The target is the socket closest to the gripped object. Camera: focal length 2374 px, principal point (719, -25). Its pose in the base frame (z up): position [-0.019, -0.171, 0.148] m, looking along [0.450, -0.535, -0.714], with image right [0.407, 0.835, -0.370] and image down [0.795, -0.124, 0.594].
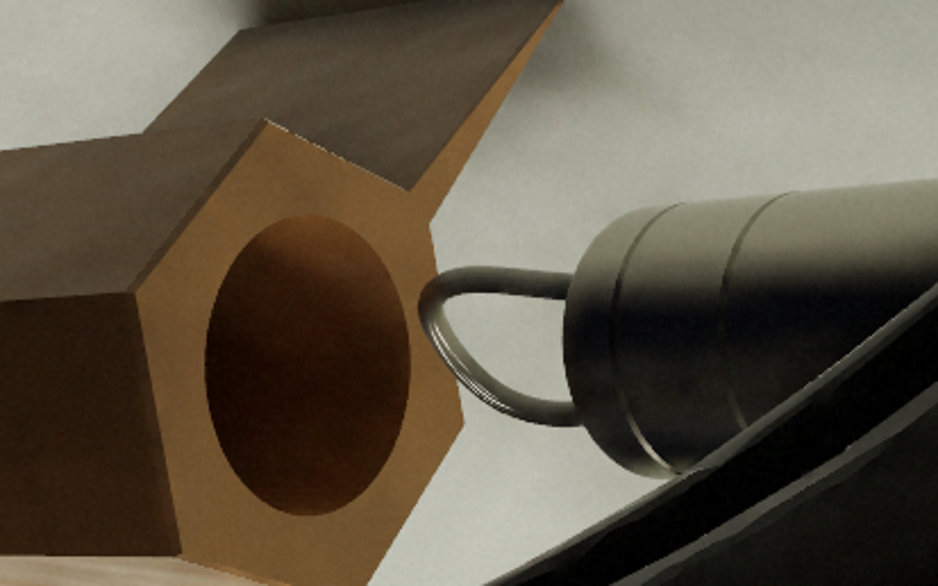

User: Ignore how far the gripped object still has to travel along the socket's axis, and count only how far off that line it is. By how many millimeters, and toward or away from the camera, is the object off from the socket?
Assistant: 6.0 mm toward the camera.
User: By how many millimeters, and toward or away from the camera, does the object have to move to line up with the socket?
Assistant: 6.0 mm away from the camera.
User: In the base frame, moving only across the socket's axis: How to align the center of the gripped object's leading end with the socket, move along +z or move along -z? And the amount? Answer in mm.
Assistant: -z, 4.2 mm
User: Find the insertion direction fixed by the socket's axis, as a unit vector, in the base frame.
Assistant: [0.00, -1.00, 0.00]
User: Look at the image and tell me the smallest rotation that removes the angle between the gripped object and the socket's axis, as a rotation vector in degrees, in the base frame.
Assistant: [-5, 0, -5]
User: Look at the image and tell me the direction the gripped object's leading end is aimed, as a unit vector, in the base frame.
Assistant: [0.08, -0.99, -0.09]
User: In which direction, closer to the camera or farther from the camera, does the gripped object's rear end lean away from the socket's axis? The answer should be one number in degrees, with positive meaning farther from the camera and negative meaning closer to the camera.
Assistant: -7
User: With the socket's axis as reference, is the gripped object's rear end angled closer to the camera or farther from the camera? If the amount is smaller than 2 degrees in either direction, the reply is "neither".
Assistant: closer
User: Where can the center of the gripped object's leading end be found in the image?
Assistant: (442, 351)
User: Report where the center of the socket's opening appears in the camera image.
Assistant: (312, 363)
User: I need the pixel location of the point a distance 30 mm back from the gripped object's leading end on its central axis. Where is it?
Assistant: (835, 331)
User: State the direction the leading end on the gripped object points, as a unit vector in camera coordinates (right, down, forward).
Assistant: [-0.76, 0.14, 0.63]
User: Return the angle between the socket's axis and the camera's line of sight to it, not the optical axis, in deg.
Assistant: 47 degrees
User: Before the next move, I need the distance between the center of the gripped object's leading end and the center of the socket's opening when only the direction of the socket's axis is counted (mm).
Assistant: 16.1 mm
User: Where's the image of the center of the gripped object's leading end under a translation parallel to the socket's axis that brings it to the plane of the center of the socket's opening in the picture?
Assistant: (248, 361)
